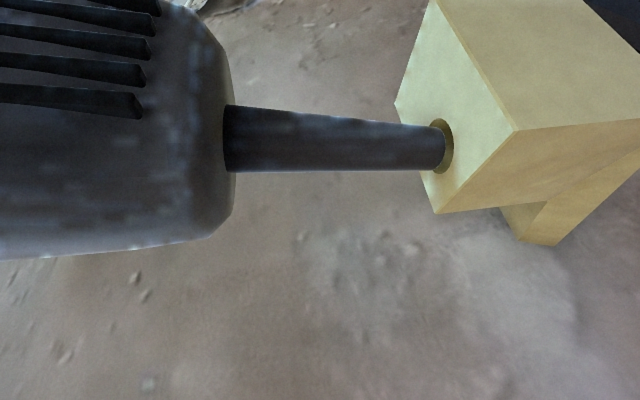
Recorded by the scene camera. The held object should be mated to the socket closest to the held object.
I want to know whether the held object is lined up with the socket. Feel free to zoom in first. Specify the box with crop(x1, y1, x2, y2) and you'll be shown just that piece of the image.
crop(290, 90, 490, 290)
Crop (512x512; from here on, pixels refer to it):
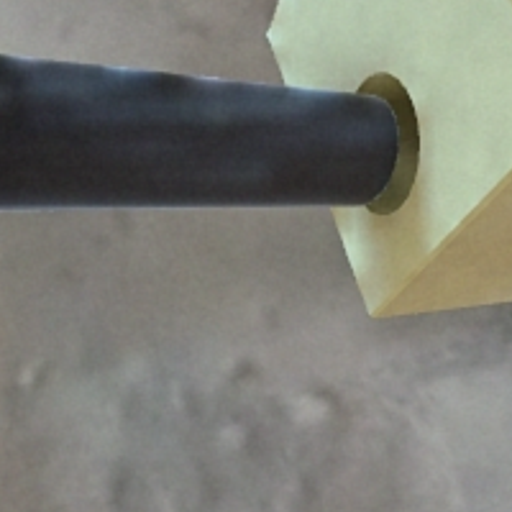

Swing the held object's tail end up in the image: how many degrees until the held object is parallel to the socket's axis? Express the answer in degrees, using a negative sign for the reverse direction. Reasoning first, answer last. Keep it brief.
Leading end at (368, 151)
20 mm back along its center line: (190, 143)
If it were straight, that would be at (186, 170)
The difference has a component of 26.6 px up in the image
At about 9.78 px/mm, that's 26.6 / 9.78 = 2.7 mm
Its tail end leans asin(2.7 / 20) = 8° that way, so its leading end points down in the image
Final answer: -8

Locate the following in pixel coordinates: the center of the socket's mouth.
(378, 145)

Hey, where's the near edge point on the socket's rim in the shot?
(420, 140)

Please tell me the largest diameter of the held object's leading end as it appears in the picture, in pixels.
114 px

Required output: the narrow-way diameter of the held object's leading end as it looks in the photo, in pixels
65 px

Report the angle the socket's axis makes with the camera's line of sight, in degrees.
61°

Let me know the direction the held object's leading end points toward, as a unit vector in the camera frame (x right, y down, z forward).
[0.98, 0.01, 0.18]

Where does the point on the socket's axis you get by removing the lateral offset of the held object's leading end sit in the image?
(365, 146)

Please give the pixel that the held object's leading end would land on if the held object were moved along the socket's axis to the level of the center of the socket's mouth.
(381, 150)
